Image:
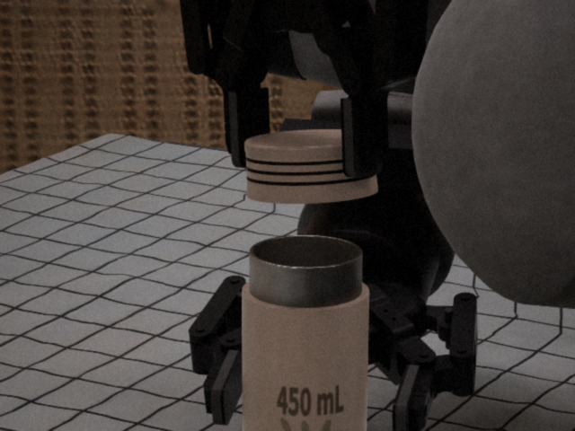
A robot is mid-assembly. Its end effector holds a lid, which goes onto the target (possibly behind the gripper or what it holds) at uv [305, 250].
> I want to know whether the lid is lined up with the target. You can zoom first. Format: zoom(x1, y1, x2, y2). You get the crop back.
zoom(190, 140, 430, 380)
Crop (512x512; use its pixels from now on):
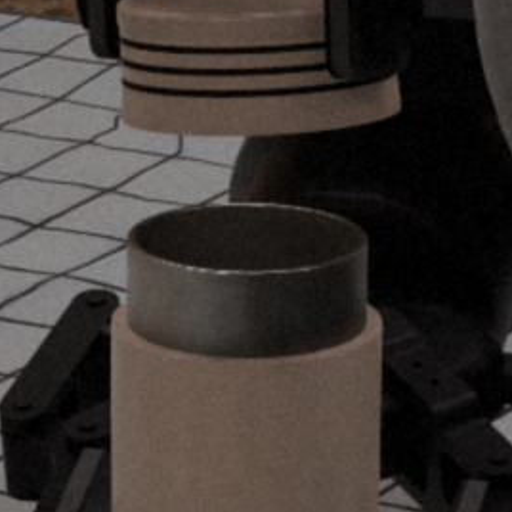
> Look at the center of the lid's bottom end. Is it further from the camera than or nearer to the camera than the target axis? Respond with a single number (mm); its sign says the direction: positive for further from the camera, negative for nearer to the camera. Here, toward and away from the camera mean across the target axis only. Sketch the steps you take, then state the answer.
Lower end at (261, 113), target at (247, 236)
Gap along the axis ≈ 30.3 mm
Pushed straight on, it lands at (260, 242)
Its miss has a component of 6.3 px nearer to the camera
Scale that way ≈ 1.29 px/mm
Offset = 6.3 / 1.29 = 4.9 mm
So: -4.9
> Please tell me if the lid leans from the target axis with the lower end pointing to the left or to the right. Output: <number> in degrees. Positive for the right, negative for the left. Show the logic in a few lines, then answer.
Lower end at (261, 113)
20 mm back along its center line: (257, 25)
If it were straight, that would be at (261, 27)
The difference has a component of 4.3 px to the left
At about 4.45 px/mm, that's 4.3 / 4.45 = 1.0 mm
Its rear end leans asin(1.0 / 20) = 3° that way, so its lower end points to the right
So: +3
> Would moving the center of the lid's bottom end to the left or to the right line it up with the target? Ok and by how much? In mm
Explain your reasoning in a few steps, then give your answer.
Lower end at (261, 113), target at (247, 236)
Gap along the axis ≈ 30.3 mm
Pushed straight on, it lands at (260, 242)
Its miss has a component of 12.6 px to the right
Scale that way ≈ 4.39 px/mm
Offset = 12.6 / 4.39 = 2.9 mm
So: left, 2.9 mm
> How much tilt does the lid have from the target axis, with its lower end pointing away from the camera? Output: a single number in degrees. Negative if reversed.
-7
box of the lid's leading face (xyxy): [121, 91, 400, 136]
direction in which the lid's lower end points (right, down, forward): [0.04, 0.99, 0.16]
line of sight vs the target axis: 73°
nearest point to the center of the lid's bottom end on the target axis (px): (248, 107)
